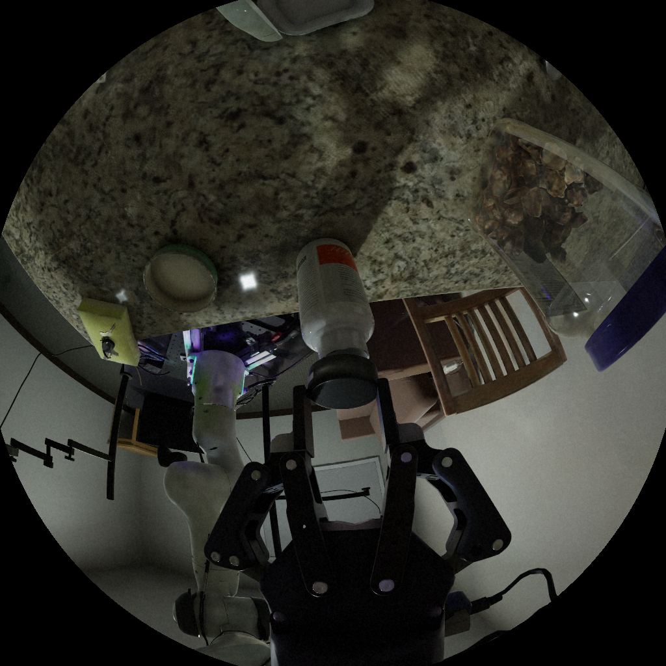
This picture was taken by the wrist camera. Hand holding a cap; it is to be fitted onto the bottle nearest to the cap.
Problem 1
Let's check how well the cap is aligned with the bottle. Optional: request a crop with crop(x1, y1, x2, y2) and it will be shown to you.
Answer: crop(300, 300, 410, 410)
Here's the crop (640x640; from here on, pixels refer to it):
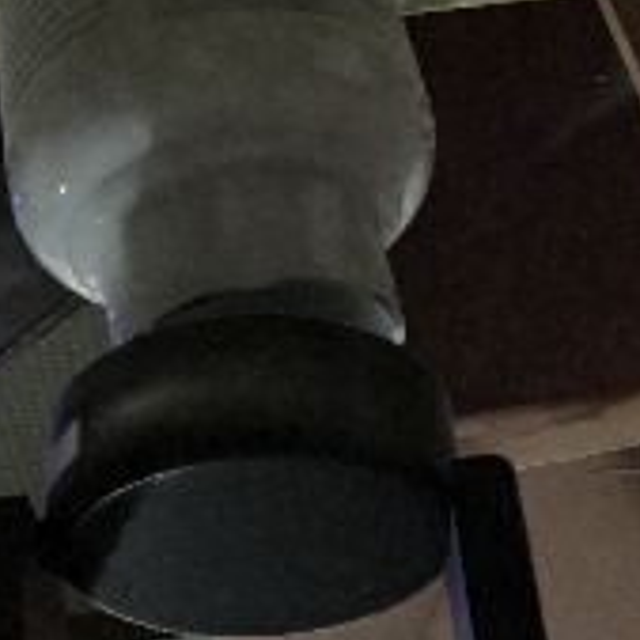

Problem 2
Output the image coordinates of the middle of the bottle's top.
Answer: (261, 358)

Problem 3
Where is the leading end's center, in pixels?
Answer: (251, 433)

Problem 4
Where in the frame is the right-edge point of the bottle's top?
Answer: (406, 329)

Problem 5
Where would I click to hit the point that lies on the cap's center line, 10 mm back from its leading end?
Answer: (255, 520)

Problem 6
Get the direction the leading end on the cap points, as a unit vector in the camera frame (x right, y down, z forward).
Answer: [-0.01, -0.73, 0.68]

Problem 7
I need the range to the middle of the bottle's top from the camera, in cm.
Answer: 15.0 cm

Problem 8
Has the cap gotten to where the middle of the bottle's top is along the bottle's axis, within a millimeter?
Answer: no

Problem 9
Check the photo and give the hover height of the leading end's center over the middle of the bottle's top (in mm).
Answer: 11 mm

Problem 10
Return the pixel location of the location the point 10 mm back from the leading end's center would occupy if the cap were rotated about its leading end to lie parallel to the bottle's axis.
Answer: (268, 524)

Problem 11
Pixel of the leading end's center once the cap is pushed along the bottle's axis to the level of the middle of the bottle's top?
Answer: (233, 338)

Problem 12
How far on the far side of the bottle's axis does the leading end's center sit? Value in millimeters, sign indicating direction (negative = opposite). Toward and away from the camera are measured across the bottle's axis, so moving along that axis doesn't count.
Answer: -5

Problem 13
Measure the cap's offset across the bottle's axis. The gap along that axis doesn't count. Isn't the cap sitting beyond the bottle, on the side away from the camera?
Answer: No

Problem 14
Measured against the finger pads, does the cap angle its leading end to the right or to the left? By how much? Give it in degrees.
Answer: right, 1°

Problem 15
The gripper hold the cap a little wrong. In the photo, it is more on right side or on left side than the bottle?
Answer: Left side

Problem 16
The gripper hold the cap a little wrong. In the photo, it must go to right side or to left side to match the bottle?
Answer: Right side

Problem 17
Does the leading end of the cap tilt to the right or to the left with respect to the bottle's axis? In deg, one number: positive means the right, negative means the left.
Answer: 7

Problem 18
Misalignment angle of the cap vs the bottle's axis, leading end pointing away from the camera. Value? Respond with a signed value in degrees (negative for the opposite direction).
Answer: 8

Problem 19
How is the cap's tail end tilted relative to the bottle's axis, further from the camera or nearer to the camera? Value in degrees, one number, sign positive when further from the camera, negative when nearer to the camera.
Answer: -8
